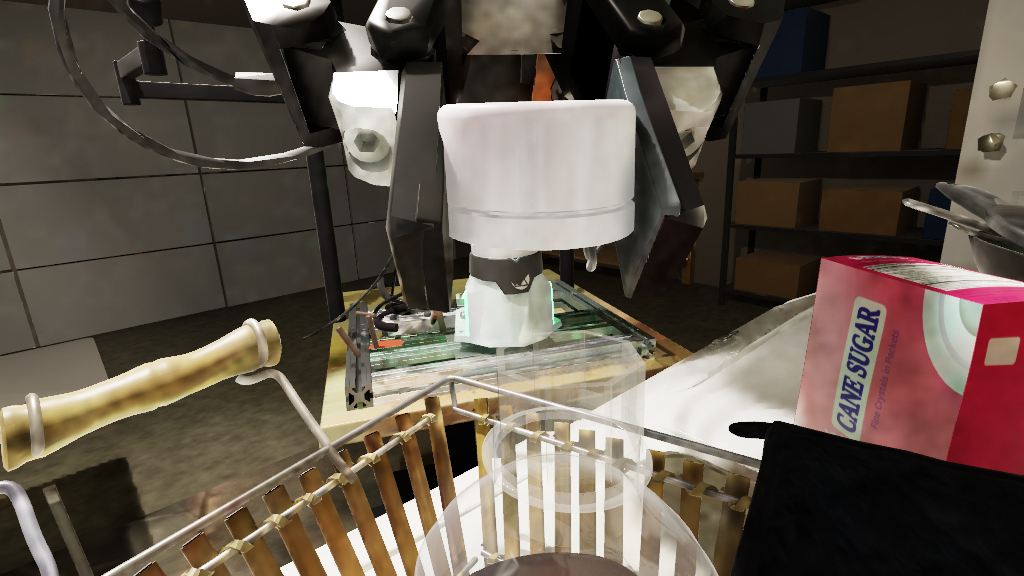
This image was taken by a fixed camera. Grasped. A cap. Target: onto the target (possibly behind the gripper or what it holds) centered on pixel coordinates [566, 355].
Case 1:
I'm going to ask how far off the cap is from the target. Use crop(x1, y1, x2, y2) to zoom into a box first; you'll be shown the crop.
crop(330, 80, 780, 530)
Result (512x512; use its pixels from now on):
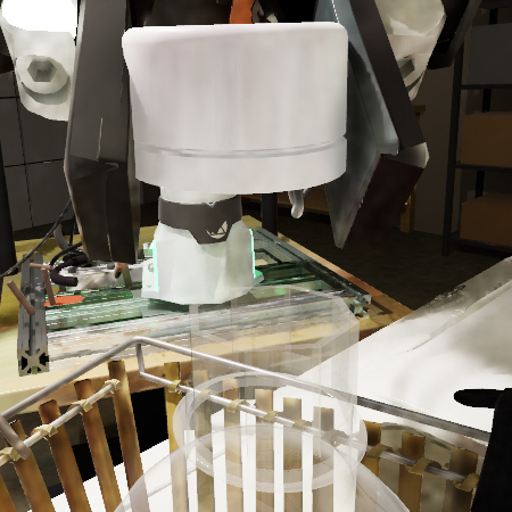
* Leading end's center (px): (234, 166)
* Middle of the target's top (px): (269, 313)
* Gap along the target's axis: 22.7 mm
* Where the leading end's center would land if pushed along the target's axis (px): (239, 310)
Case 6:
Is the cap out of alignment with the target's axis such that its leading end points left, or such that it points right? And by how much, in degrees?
1 degree left
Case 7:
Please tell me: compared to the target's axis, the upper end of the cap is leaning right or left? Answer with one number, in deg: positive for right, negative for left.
1
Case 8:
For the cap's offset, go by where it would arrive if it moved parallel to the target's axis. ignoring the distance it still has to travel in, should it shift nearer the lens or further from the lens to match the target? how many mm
nearer the lens, 1.3 mm
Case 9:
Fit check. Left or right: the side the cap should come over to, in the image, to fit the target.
Right
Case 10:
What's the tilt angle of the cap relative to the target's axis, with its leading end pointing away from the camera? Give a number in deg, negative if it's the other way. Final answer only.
4
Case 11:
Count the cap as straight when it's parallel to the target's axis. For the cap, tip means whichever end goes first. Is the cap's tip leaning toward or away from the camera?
It's leaning away from the camera.
